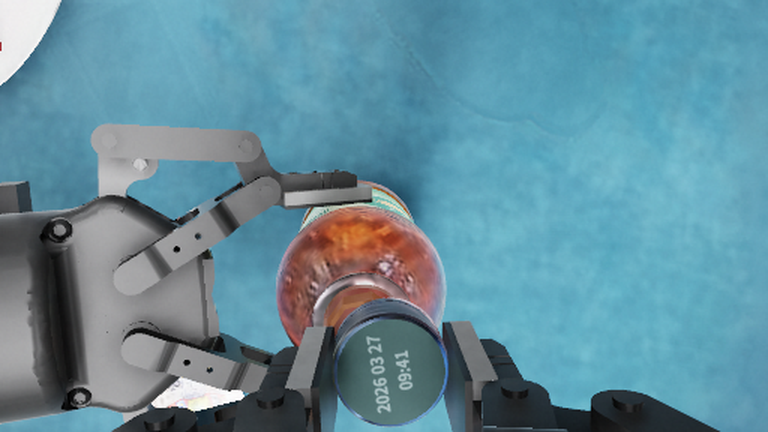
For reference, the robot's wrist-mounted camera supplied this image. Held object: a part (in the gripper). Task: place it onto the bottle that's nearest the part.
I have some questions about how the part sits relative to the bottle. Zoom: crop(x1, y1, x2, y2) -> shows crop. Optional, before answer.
crop(300, 232, 500, 432)
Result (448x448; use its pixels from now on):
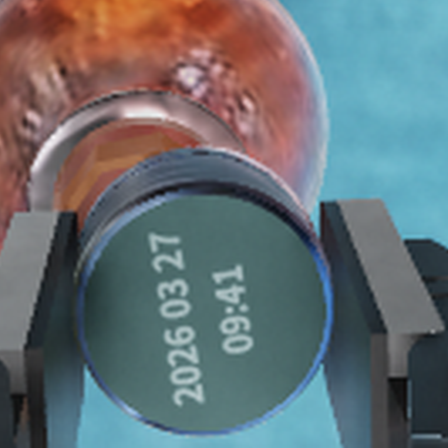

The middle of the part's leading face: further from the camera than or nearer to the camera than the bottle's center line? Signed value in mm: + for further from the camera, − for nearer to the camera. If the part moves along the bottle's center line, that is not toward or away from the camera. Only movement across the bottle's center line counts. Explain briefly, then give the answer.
Leading end at (198, 266), bottle at (145, 235)
Gap along the axis ≈ 20.7 mm
Pushed straight on, it lands at (190, 211)
Its miss has a component of 19.3 px nearer to the camera
Scale that way ≈ 7.33 px/mm
Offset = 19.3 / 7.33 = 2.6 mm
Answer: -2.6

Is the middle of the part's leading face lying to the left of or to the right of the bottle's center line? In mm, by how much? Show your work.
Leading end at (198, 266), bottle at (145, 235)
Gap along the axis ≈ 20.7 mm
Pushed straight on, it lands at (190, 211)
Its miss has a component of 46.7 px to the right
Scale that way ≈ 7.58 px/mm
Offset = 46.7 / 7.58 = 6.2 mm
Answer: right, 6.2 mm

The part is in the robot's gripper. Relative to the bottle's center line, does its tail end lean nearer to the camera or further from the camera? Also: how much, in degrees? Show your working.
Leading end at (198, 266)
10 mm back along its center line: (202, 295)
If it were straight, that would be at (202, 297)
The difference has a component of 1.9 px nearer to the camera
At about 8.76 px/mm, that's 1.9 / 8.76 = 0.2 mm
Its tail end leans asin(0.2 / 10) = 1° that way, so its leading end points further from the camera
Answer: nearer, 1 degree

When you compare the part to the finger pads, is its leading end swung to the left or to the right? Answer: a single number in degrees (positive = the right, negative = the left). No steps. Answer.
-2

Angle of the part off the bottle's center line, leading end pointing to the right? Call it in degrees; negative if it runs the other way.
0
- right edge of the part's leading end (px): (319, 254)
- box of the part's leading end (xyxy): [75, 146, 319, 383]
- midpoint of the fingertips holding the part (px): (203, 311)
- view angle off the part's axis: 19 degrees
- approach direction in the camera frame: [-0.04, -0.13, 0.99]
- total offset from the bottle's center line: 6.7 mm
